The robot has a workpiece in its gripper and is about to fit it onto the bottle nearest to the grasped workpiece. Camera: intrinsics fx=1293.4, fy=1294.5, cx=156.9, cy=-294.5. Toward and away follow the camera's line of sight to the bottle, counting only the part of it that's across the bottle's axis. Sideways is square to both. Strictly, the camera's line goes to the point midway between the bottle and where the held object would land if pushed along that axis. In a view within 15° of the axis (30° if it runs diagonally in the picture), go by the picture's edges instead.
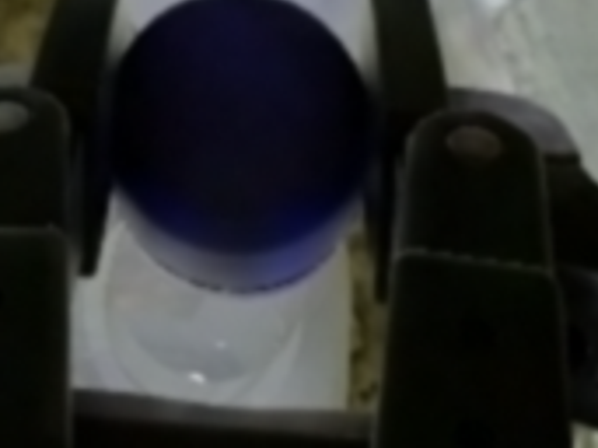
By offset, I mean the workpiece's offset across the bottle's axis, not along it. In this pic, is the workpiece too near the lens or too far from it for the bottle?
Too far
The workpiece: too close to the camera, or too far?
Too far
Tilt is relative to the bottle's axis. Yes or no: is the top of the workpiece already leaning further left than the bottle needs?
yes
